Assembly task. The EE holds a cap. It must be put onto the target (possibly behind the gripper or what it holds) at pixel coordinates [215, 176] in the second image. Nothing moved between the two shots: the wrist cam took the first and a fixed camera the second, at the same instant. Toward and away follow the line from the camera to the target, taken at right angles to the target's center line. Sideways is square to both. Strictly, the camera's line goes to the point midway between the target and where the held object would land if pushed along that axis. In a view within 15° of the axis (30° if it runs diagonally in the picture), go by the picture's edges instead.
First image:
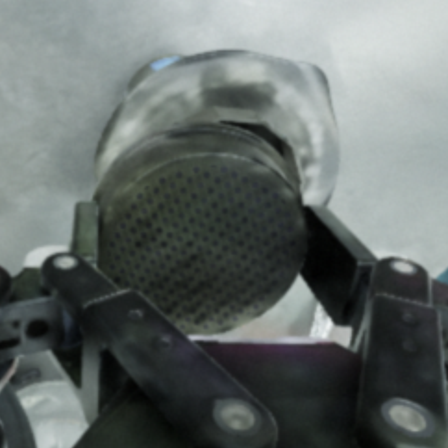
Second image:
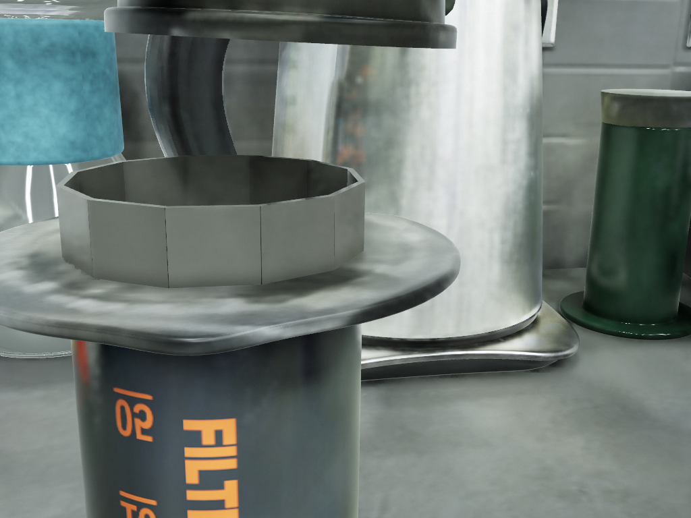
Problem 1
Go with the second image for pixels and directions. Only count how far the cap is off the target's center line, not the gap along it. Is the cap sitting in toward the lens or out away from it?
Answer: out

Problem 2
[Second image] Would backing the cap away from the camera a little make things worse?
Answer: Yes

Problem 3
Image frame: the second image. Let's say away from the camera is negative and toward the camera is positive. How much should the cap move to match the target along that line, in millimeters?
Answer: +10.8 mm

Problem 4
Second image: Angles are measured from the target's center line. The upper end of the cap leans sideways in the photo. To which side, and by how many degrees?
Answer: Right, 2°

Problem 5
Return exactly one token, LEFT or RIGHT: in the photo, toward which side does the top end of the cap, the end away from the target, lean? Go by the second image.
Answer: RIGHT

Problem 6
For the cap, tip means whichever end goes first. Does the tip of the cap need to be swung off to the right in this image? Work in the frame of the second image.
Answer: Yes.

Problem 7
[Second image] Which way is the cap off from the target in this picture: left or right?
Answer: right

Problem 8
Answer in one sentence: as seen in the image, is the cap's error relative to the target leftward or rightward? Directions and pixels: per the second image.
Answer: Its error is rightward.
